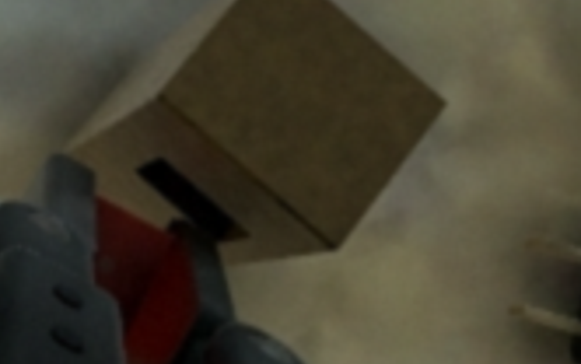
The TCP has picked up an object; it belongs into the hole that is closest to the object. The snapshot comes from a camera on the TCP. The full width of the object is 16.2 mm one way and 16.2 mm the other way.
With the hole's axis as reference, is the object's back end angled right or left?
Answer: right
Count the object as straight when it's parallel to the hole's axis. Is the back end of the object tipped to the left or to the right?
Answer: right
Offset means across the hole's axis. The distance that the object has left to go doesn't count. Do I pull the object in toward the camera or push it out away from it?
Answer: Push it out away from the camera, 6.1 mm.
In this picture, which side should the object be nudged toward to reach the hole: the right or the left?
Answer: It should be nudged toward the right.
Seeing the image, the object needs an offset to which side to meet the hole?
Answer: The right
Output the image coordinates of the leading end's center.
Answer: (118, 217)
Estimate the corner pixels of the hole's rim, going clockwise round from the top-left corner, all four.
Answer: (132, 169), (161, 156), (253, 236), (217, 244)
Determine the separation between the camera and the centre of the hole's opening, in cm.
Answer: 19.7 cm
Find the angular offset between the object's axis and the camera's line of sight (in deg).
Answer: 78
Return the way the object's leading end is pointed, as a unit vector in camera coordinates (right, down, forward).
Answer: [0.45, -0.84, 0.30]
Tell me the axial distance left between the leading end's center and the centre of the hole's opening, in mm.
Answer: 9.8
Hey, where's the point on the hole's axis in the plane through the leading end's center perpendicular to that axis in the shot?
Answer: (149, 253)
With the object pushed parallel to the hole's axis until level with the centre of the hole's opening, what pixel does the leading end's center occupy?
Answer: (161, 164)
